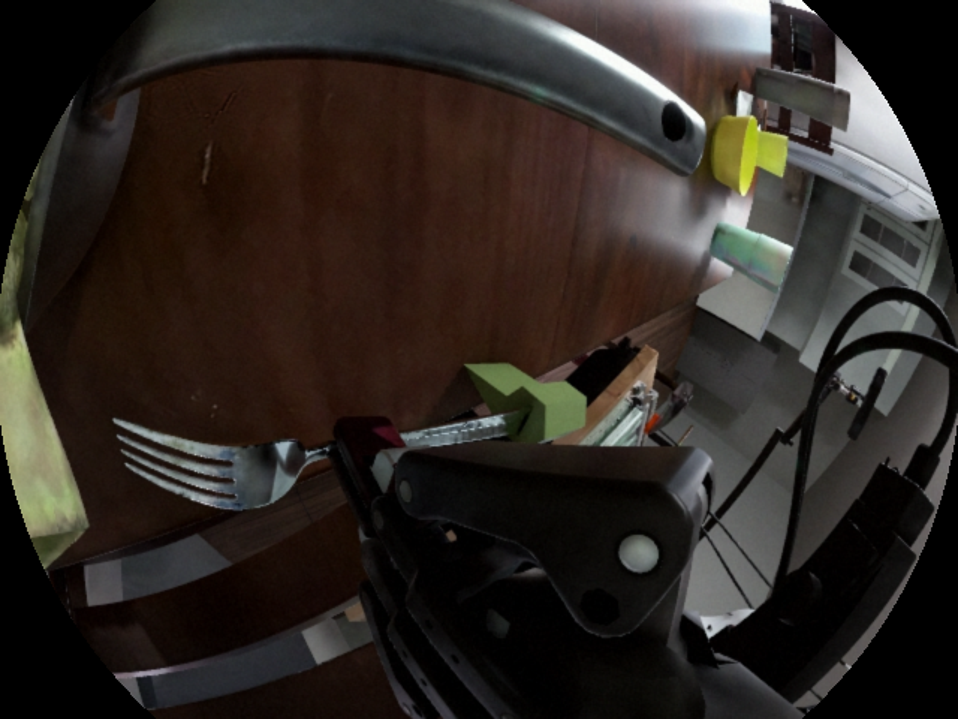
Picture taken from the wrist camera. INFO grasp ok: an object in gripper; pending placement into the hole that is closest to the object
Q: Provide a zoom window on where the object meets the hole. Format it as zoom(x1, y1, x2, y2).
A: zoom(390, 300, 560, 470)
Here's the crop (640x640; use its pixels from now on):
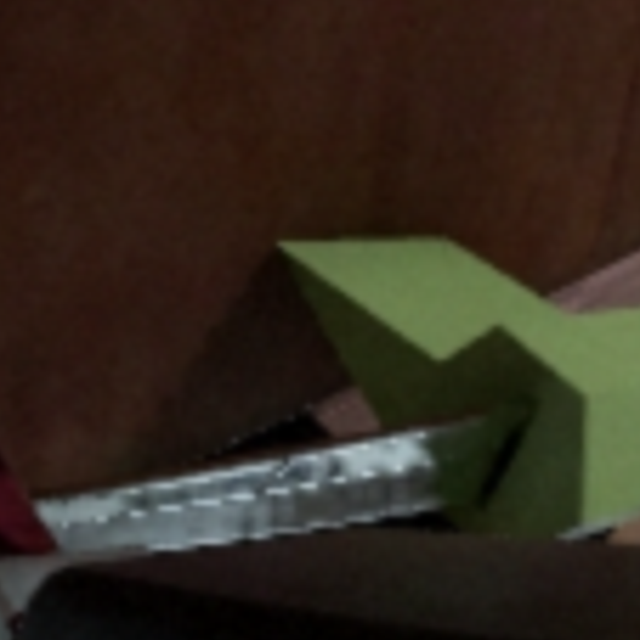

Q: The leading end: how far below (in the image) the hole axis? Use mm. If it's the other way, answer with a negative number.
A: 0.3

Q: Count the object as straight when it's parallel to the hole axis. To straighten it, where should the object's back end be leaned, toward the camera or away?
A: It should be leaned away from the camera.

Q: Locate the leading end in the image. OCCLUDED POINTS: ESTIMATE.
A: (499, 447)

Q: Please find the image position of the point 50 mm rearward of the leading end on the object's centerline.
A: (259, 495)

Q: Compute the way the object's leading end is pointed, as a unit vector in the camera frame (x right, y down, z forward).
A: [0.67, 0.02, 0.74]

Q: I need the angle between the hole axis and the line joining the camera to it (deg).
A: 41°

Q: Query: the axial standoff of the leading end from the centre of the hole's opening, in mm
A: 1.2 mm

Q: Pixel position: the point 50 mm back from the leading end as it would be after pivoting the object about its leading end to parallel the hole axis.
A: (236, 500)

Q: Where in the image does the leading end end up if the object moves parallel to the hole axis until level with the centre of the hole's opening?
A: (504, 446)
